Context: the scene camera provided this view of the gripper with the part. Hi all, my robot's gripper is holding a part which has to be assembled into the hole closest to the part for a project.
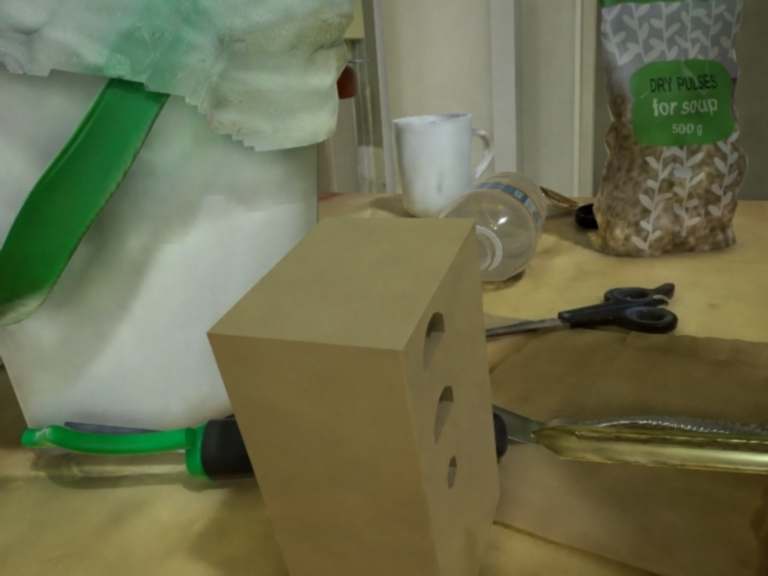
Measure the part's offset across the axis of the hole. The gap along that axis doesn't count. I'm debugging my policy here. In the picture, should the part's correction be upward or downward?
Upward

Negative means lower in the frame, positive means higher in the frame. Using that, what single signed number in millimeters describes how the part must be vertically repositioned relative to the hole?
+3.2 mm

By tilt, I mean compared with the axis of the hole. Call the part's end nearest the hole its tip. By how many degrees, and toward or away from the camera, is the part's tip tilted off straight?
2.0 degrees, away from the camera.

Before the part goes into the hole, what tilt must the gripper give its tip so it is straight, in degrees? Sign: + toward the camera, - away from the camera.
+2.0°

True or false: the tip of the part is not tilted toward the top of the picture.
True

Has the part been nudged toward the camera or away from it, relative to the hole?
Away from it

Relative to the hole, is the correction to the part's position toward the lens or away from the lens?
Toward the lens
